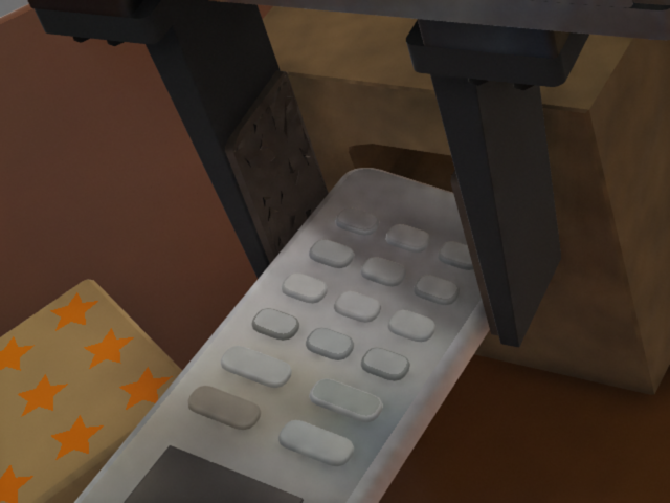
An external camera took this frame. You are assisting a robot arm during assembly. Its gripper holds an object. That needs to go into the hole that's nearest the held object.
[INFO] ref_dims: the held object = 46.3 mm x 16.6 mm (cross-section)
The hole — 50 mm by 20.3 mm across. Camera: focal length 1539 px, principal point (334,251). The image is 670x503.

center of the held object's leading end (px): (445,210)
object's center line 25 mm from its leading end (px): (399,273)
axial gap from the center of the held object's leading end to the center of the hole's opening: 3.5 mm
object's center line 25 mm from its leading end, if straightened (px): (393,289)
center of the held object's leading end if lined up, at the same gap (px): (441,197)
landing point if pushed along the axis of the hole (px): (451,200)
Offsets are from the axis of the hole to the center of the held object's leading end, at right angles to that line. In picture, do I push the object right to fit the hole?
No
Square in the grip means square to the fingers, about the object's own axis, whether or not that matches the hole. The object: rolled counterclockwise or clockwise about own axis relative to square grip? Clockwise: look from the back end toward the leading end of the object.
clockwise
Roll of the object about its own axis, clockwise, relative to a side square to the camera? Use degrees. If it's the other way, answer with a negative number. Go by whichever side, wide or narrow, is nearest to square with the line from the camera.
-24
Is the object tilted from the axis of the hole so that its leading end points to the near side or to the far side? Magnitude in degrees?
13° to the far side
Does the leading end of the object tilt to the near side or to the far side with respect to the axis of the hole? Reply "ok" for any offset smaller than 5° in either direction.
far side
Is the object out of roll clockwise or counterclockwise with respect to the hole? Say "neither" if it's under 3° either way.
clockwise
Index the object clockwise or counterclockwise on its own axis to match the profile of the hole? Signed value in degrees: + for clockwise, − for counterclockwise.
-15
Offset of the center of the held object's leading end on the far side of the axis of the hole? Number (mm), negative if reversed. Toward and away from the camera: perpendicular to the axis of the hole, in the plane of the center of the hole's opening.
3.6
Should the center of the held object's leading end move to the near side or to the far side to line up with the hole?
near side
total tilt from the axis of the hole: 13°
